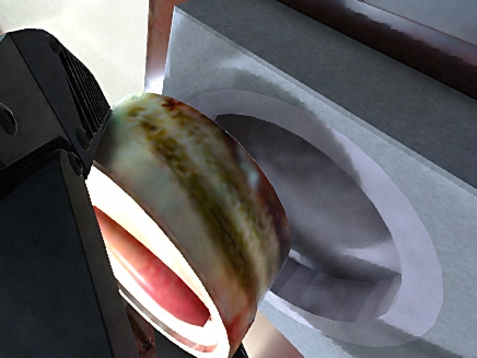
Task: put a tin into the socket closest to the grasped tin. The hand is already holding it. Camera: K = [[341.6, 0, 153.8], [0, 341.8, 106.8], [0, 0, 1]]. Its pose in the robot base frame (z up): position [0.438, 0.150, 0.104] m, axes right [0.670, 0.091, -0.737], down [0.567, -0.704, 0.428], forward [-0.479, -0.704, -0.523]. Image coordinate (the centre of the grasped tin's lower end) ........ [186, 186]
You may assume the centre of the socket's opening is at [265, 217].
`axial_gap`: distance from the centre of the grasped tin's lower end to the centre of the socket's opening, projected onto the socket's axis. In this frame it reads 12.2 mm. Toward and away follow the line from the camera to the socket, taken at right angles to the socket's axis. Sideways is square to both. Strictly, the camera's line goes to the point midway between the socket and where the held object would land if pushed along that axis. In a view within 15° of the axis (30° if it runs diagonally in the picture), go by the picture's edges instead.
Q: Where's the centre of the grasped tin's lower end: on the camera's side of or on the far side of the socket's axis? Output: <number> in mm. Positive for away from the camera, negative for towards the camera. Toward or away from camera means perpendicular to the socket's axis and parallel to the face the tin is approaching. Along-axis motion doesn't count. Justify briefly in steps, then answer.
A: Leading end at [186, 186], socket at [265, 217]
Gap along the axis ≈ 12.2 mm
Pushed straight in, it lands at [208, 168]
Its miss has a component of 8.3 px away from the camera
Scale that way ≈ 1.58 px/mm
Offset = 8.3 / 1.58 = 5.3 mm
Answer: 5.3
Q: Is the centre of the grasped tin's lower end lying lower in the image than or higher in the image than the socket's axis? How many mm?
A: Higher, 25.0 mm
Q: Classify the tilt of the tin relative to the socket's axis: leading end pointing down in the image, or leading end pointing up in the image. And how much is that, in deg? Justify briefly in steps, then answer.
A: Leading end at [186, 186]
30 mm back along its center line: [125, 247]
If it were straight, that would be at [119, 239]
The difference has a component of 9.9 px down in the image
At about 3.33 px/mm, that's 9.9 / 3.33 = 3.0 mm
Its back end leans asin(3.0 / 30) = 6° that way, so its leading end points up in the image
Answer: Up, 6 degrees
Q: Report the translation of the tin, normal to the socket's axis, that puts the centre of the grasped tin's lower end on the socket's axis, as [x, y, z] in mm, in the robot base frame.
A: [25.6, 0.0, 0.0]
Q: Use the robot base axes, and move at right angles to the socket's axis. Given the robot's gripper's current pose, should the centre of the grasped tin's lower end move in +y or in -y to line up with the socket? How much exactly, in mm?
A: 0.0 mm
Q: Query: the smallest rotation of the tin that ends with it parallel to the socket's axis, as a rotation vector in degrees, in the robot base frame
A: [-2, -5, 0]
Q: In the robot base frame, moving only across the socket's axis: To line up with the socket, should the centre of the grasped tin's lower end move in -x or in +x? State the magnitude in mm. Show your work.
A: Move down in the image ≈ 25.0 mm, along [0.98, -0.21, 0.00]
Move away from the camera ≈ -5.3 mm, along [-0.21, -0.98, 0.00]
x: 25.0 × 0.98 + -5.3 × -0.21 = 25.6 mm
Answer: +x, 25.6 mm
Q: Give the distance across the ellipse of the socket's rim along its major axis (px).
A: 268 px
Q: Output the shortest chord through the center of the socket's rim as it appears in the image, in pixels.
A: 141 px
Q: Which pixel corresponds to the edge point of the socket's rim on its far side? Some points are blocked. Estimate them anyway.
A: [221, 246]
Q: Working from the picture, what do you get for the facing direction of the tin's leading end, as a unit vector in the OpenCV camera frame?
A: [0.67, -0.50, 0.55]
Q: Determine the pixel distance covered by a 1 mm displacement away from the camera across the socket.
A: 1.7
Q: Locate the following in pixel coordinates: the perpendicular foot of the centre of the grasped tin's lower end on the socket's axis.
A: [243, 240]
